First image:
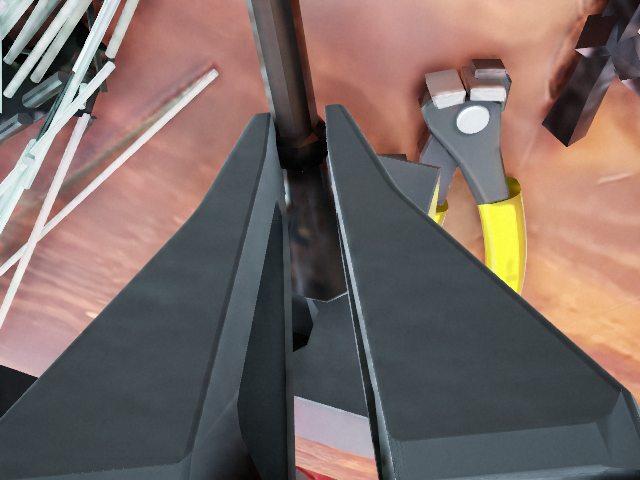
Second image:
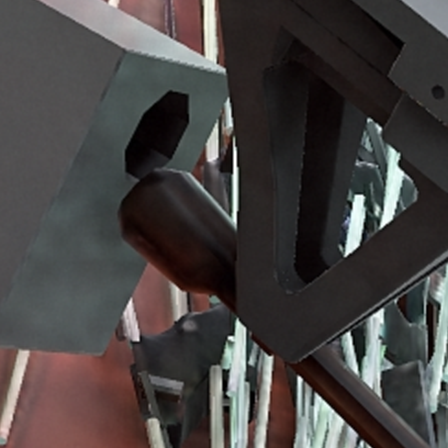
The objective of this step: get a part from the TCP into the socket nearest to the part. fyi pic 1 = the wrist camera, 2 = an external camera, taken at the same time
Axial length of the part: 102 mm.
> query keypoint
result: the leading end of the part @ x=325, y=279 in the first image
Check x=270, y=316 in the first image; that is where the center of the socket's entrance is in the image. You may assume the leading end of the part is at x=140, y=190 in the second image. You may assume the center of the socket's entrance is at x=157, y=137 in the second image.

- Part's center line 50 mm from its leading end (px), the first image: x=287, y=79
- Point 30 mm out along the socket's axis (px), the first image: x=247, y=259
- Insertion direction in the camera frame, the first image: [0.08, 0.44, 0.89]
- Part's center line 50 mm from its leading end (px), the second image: x=326, y=373
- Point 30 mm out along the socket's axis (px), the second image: x=280, y=207
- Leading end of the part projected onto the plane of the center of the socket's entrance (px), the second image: x=111, y=173
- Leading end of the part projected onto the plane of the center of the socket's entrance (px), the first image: x=328, y=292
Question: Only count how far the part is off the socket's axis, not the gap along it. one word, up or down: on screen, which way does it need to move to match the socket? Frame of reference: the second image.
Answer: up
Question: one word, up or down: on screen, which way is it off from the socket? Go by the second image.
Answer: down
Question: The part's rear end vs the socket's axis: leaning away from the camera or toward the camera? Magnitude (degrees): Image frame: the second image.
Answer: Away, 10.8°
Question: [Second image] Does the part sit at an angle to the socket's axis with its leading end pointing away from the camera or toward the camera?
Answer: Toward
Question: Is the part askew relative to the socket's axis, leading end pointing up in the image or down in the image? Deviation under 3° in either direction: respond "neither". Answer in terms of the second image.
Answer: Up
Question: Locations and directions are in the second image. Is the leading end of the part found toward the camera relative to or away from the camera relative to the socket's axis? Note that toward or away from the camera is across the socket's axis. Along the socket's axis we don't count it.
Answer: Toward
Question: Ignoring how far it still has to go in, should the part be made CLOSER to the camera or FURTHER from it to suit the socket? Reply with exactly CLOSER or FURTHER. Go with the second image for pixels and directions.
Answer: FURTHER
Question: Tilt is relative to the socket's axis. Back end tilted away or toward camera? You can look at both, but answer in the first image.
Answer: away
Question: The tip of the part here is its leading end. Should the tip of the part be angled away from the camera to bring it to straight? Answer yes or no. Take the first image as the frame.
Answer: yes
